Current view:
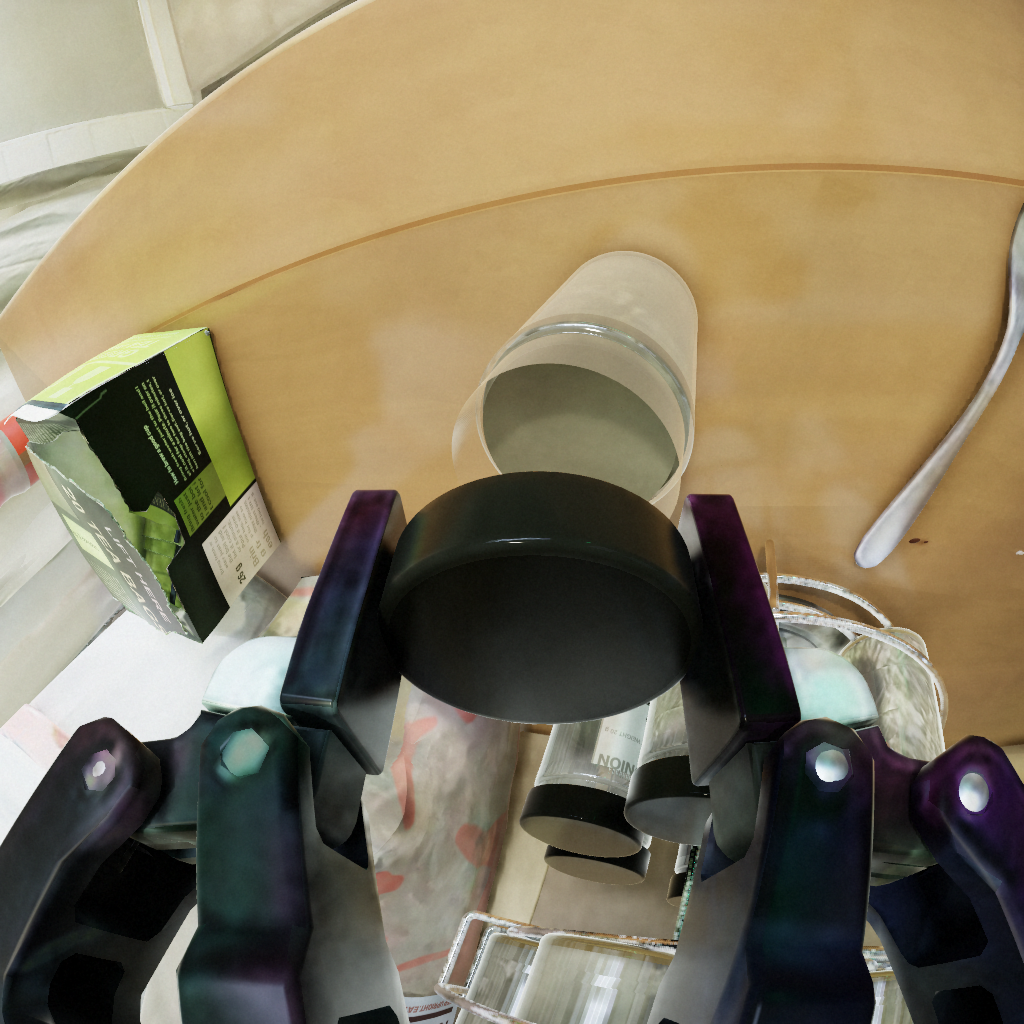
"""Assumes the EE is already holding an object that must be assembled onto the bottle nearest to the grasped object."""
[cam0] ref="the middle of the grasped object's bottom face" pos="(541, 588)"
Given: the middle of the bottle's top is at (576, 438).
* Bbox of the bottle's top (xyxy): [483, 345, 675, 517]
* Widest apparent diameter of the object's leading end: 297 px
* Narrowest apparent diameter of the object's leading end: 195 px
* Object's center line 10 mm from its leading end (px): (539, 643)
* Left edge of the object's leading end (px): (394, 557)
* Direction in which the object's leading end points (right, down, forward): [0.07, -0.67, 0.74]
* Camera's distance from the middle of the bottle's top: 9.8 cm
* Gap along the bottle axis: 30.1 mm
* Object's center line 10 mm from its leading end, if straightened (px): (522, 639)
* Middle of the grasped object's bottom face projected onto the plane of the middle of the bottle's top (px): (583, 477)

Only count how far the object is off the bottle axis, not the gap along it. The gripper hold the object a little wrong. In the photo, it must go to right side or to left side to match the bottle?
Left side

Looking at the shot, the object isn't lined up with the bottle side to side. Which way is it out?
Right

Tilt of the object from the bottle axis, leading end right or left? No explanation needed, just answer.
Left

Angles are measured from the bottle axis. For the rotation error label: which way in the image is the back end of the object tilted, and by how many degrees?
Right, 14°

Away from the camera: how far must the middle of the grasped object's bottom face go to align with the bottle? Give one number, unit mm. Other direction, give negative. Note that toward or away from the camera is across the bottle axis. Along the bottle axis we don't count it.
-7.7

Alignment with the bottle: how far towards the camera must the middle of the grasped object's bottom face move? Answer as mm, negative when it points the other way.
7.7
